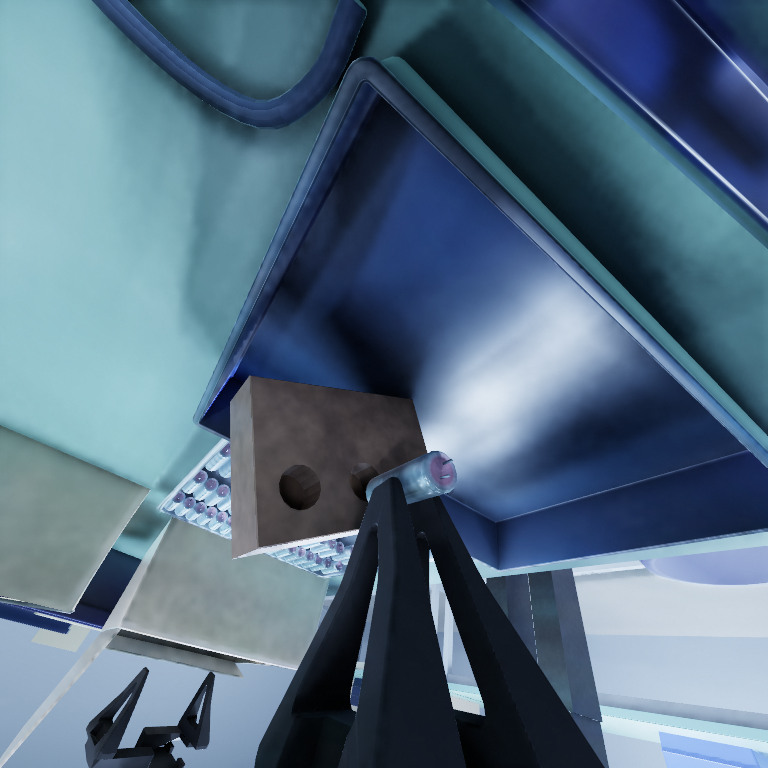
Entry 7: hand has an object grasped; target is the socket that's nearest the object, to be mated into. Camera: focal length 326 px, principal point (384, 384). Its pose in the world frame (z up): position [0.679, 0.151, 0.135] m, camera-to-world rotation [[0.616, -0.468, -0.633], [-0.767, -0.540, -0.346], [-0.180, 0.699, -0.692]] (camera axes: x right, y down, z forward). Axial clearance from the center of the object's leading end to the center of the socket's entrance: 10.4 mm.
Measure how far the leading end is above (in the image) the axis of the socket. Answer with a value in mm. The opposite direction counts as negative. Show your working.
Leading end at (379, 493), socket at (366, 481)
Gap along the axis ≈ 10.4 mm
Pushed straight in, it lands at (364, 500)
Its miss has a component of 16.1 px toward the bottom of the picture
Scale that way ≈ 2.38 px/mm
Offset = 16.1 / 2.38 = 6.8 mm
So: -6.8
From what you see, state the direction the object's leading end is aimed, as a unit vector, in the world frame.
[-0.98, -0.12, -0.13]
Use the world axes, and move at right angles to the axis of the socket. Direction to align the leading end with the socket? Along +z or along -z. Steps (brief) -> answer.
Move toward the bottom of the picture ≈ -6.8 mm, along [0.00, -0.69, 0.73]
Move to the far side ≈ 4.4 mm, along [0.00, -0.73, -0.69]
z: -6.8 × 0.73 + 4.4 × -0.69 = -8.0 mm
So: -z
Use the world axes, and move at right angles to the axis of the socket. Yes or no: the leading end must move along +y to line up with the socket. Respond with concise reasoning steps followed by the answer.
Move toward the bottom of the picture ≈ -6.8 mm, along [0.00, -0.69, 0.73]
Move to the far side ≈ 4.4 mm, along [0.00, -0.73, -0.69]
y: -6.8 × -0.69 + 4.4 × -0.73 = 1.5 mm
So: Yes
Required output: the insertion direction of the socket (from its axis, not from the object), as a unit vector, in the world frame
[-1.00, 0.00, 0.00]
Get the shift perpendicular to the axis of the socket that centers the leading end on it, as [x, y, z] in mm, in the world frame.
[0.0, 1.4, -8.0]
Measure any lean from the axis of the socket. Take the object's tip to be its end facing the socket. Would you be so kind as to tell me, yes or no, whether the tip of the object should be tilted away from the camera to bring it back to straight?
No
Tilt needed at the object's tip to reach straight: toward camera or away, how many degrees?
Toward, 10°
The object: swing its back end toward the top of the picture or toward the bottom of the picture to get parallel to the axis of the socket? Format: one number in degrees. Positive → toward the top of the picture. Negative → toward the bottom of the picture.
1
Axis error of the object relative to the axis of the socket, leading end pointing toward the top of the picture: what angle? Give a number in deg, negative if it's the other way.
1
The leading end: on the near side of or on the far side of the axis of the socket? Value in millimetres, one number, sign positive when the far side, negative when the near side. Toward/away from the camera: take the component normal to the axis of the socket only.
-4.4
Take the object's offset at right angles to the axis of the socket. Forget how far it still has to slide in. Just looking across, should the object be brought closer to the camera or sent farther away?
farther away
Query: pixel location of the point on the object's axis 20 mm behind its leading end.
(406, 483)
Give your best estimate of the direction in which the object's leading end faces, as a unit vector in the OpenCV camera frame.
[-0.50, 0.43, 0.75]
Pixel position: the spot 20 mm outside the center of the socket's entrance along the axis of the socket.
(394, 468)
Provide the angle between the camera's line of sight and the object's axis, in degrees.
31 deg
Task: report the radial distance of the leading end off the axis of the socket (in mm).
8.1 mm
